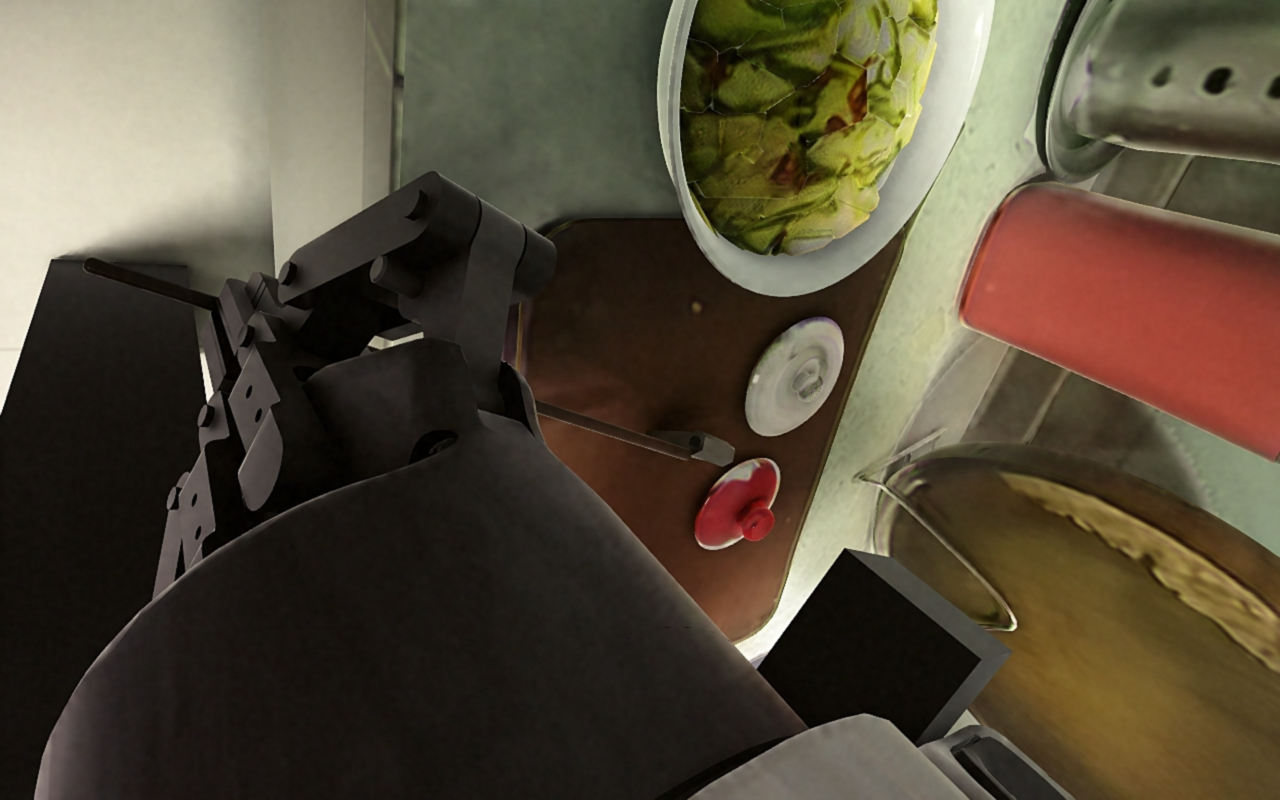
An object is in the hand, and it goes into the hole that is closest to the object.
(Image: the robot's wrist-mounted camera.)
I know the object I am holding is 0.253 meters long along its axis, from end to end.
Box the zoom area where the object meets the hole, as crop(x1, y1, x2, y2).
crop(640, 400, 740, 500)
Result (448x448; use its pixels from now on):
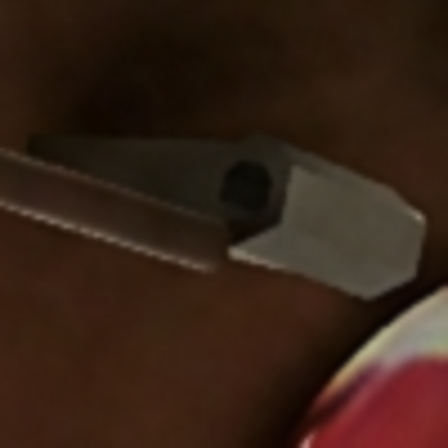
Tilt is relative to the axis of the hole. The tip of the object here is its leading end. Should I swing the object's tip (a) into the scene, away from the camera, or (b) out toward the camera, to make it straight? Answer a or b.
b
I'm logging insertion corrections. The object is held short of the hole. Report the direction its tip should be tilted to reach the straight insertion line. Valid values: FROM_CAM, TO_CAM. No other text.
TO_CAM
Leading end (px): (218, 247)
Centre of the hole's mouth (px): (245, 189)
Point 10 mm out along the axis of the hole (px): (196, 169)
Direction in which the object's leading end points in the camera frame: [0.62, 0.24, 0.75]
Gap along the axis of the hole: 2 mm
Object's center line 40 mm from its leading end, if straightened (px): (6, 167)
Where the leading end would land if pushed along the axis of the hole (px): (226, 250)
